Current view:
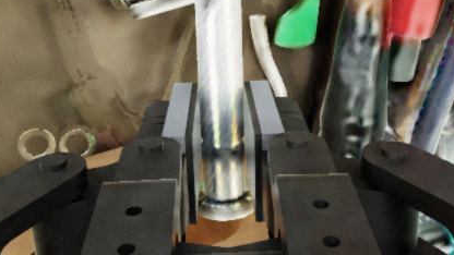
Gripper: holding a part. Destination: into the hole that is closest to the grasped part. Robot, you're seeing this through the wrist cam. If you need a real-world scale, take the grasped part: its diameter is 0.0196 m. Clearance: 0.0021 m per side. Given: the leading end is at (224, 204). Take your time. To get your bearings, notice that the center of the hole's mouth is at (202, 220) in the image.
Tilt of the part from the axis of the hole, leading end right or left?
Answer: left

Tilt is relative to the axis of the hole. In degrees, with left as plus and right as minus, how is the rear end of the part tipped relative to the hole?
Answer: -6°

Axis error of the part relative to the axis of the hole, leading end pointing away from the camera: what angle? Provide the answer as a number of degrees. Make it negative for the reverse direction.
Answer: -2

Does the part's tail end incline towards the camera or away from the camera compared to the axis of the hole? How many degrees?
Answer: away, 2°

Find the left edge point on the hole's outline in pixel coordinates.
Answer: (161, 227)

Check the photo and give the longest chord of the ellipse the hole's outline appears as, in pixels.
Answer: 82 px

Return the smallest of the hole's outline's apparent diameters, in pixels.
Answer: 47 px

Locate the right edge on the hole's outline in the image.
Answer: (243, 213)

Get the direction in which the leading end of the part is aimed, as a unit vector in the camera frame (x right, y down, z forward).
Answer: [0.03, 0.96, 0.28]

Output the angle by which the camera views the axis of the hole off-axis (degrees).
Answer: 56°

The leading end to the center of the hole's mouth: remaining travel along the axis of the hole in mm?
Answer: 4 mm

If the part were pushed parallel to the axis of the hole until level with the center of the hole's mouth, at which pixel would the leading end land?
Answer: (226, 216)

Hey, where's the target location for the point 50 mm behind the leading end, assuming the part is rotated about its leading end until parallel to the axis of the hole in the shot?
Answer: (200, 40)
